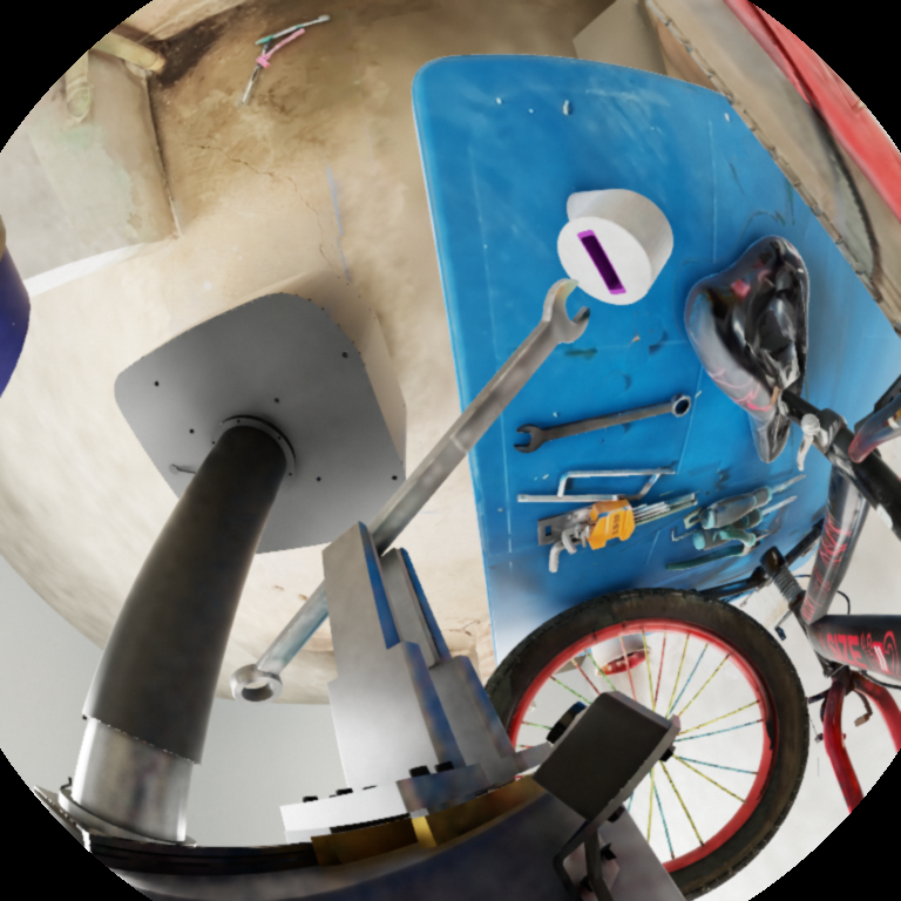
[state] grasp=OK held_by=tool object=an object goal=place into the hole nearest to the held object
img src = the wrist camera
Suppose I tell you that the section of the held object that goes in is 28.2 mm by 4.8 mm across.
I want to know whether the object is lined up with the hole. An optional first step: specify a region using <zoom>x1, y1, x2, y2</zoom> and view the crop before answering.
<zoom>390, 210, 700, 520</zoom>
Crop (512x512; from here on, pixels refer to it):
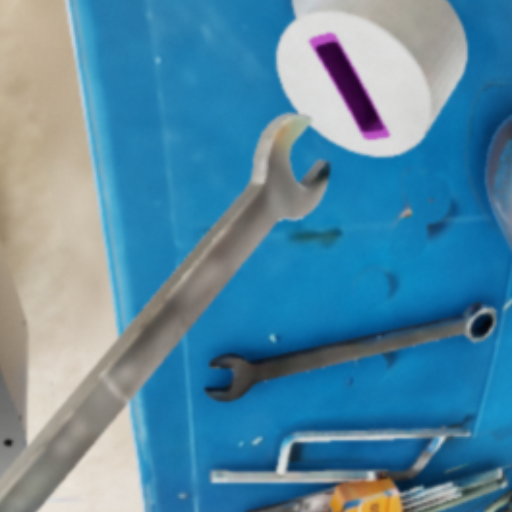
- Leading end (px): (316, 140)
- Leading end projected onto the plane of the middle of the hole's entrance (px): (359, 86)
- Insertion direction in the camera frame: [0.62, -0.76, 0.18]
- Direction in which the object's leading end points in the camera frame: [0.64, -0.76, 0.13]

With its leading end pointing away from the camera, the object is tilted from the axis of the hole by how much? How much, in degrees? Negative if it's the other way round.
-3

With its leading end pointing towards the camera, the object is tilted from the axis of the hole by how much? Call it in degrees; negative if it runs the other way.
3

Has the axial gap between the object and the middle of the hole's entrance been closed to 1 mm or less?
No
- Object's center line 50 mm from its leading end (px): (211, 265)
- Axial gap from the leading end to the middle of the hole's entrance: 30 mm

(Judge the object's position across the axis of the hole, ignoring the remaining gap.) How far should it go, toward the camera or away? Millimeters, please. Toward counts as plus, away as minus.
-3 mm

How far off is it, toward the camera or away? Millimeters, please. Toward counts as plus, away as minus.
+3 mm

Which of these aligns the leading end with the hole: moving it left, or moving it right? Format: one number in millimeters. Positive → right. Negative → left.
-2

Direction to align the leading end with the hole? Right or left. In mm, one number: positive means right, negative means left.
-2
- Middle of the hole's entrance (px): (350, 88)

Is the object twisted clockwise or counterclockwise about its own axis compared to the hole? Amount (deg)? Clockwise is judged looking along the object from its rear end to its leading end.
Clockwise, 12 degrees
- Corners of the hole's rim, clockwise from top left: (313, 46), (336, 40), (385, 130), (362, 132)
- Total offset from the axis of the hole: 4 mm
